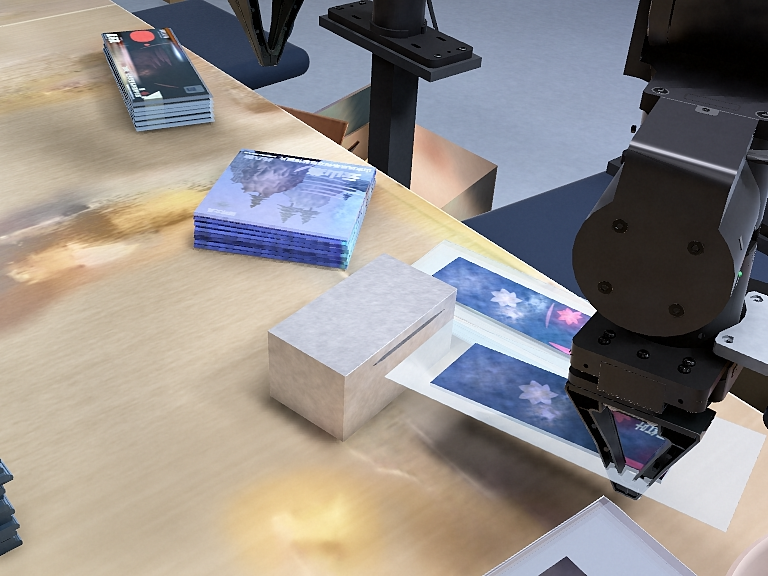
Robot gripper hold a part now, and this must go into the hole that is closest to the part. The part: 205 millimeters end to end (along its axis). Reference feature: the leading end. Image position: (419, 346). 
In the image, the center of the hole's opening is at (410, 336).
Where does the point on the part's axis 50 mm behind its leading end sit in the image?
(488, 374)
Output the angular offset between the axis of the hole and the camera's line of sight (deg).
65°
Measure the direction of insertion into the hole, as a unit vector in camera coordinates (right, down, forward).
[-0.78, -0.40, 0.48]
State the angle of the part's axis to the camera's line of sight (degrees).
63°
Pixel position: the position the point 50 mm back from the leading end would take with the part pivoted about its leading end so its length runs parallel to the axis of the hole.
(486, 382)
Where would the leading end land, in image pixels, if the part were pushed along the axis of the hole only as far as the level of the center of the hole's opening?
(407, 339)
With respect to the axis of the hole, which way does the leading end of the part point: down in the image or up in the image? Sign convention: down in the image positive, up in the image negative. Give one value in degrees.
5
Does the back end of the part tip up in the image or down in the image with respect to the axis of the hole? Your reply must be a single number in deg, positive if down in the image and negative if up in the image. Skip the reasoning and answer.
-5
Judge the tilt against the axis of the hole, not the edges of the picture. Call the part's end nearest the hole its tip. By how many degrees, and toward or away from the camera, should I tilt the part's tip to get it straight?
3 degrees, toward the camera.
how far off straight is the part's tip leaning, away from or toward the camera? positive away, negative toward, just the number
+3°
